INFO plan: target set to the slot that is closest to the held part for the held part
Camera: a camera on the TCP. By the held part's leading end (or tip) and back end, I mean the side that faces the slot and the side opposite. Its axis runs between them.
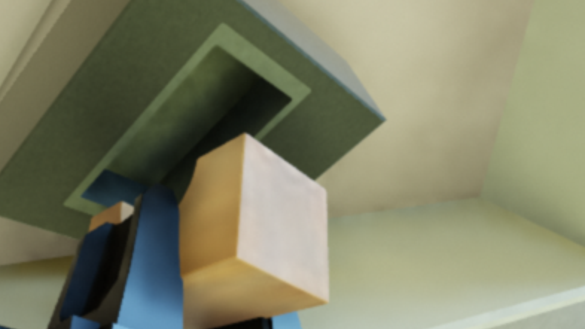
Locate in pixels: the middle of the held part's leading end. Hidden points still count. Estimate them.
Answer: [200, 203]
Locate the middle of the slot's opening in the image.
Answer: [184, 149]
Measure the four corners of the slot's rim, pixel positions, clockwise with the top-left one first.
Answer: [215, 43], [293, 99], [160, 226], [79, 196]
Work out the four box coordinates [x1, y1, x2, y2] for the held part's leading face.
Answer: [91, 130, 327, 252]
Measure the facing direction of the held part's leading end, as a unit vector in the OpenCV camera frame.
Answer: [0.06, -0.86, 0.50]
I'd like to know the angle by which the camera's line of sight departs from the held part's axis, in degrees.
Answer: 60°
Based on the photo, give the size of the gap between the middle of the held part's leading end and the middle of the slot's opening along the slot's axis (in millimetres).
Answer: 22 mm
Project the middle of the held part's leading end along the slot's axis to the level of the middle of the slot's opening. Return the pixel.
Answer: [184, 148]
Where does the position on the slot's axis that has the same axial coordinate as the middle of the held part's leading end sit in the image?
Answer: [199, 204]
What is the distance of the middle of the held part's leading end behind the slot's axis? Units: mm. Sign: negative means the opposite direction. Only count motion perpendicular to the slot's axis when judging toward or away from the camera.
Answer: 0
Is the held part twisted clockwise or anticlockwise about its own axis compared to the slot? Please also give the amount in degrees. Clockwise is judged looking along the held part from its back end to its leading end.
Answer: Clockwise, 1°
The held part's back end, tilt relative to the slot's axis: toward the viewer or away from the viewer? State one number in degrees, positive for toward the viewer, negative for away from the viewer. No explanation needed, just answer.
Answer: -8
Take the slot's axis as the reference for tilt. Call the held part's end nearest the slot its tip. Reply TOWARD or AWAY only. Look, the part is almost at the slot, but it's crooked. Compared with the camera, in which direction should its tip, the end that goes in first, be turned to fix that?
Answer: AWAY
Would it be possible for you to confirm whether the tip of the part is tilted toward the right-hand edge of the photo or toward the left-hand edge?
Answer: It is tilted toward the right-hand edge.
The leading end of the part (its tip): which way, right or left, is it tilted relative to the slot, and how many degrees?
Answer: Right, 19°
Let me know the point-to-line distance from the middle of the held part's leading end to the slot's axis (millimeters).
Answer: 0 mm
